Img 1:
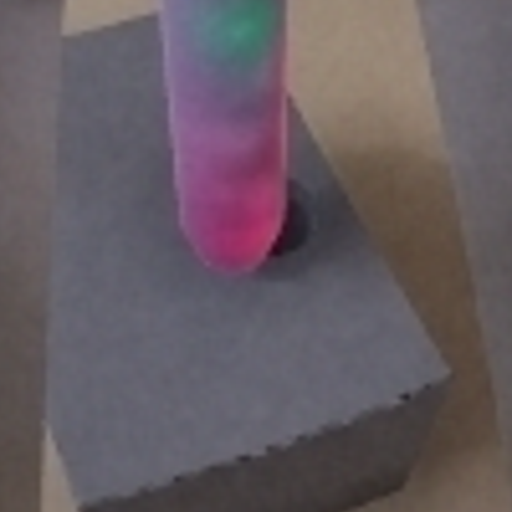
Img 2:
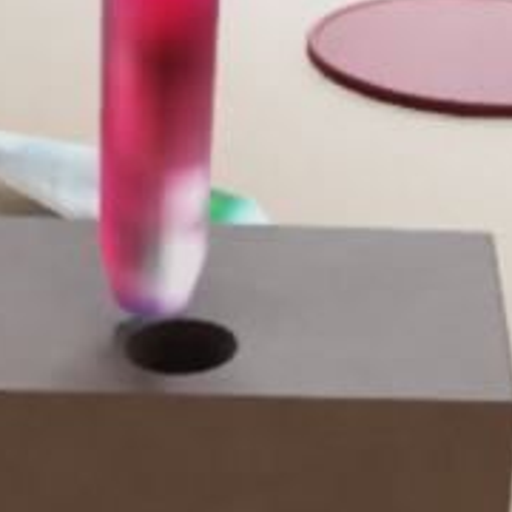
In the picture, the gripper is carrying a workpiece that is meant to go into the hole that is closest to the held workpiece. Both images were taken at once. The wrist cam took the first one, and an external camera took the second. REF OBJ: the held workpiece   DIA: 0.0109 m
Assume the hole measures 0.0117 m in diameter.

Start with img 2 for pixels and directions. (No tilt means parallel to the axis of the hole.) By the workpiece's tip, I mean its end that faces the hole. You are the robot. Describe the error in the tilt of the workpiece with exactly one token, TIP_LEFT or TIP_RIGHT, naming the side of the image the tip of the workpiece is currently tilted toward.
TIP_LEFT
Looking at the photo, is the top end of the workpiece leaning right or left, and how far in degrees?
Right, 4.8°
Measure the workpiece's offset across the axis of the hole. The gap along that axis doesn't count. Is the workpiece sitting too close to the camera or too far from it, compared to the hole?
Too far
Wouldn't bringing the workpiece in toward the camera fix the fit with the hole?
Yes
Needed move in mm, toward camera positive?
6 mm
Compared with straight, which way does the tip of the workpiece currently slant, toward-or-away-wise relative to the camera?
Away from the camera
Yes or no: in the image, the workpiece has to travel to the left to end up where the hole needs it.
No
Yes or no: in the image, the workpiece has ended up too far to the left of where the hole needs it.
Yes
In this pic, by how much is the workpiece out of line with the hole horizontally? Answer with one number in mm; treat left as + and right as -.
+3 mm
